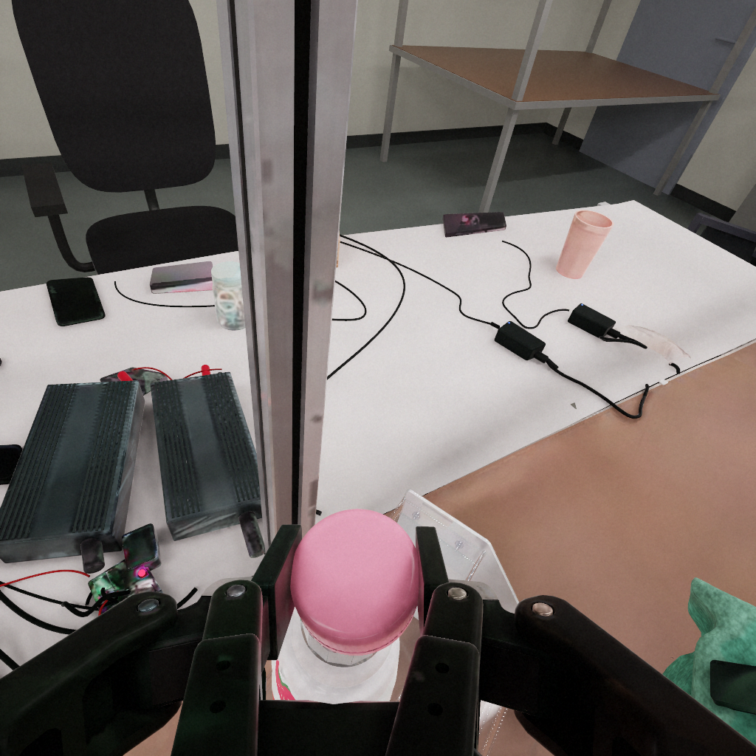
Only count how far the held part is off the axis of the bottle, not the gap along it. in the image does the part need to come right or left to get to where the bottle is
left
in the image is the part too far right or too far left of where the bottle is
too far right
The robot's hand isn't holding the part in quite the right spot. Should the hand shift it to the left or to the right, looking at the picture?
It should shift it to the left.
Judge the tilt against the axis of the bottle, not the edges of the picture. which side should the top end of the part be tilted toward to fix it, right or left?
right
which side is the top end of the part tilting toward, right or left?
left
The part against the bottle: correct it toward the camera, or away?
away
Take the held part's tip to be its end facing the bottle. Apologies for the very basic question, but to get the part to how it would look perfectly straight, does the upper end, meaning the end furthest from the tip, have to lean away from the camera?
Yes
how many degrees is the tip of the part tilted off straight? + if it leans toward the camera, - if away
-7°
